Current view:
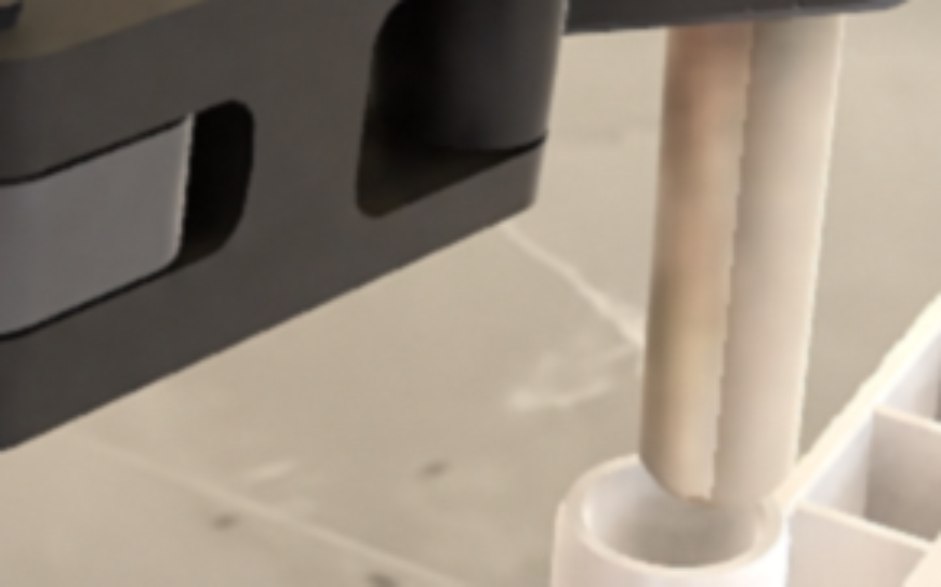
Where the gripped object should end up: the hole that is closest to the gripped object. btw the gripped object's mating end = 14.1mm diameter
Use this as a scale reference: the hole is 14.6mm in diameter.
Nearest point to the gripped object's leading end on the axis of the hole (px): [676, 483]
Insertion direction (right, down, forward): [-0.06, 0.90, 0.43]
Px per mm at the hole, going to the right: 11.6
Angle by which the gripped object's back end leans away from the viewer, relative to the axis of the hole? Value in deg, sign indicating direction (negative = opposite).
1
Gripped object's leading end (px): [711, 477]
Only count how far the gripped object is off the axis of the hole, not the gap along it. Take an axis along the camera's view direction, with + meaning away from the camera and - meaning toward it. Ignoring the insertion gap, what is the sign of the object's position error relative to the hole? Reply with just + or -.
+
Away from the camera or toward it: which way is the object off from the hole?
away
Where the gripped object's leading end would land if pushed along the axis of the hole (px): [708, 507]
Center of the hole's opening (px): [674, 513]
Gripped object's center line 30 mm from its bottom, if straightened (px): [739, 174]
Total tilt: 1°
